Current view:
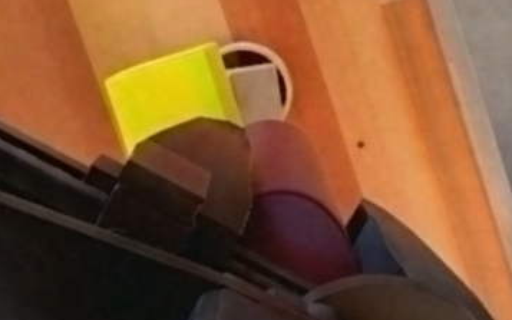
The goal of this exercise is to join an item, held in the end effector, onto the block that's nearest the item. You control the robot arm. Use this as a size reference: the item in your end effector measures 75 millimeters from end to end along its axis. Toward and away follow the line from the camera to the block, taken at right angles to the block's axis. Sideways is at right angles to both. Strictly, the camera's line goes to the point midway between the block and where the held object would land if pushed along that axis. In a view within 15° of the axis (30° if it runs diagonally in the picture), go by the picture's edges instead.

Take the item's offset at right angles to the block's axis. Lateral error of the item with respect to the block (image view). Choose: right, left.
Right

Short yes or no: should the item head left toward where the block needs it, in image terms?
Yes

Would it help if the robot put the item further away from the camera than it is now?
Yes

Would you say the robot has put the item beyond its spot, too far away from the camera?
No

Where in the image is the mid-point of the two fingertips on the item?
(276, 215)

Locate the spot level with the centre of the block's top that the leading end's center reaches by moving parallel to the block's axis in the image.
(270, 166)

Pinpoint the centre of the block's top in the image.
(187, 170)

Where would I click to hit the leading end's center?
(270, 169)

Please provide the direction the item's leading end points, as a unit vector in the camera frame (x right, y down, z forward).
[0.02, -0.13, 0.99]

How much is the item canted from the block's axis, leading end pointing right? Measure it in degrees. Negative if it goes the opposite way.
-3

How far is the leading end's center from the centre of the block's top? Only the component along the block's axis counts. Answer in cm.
0.29 cm

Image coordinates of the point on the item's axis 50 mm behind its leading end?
(273, 239)
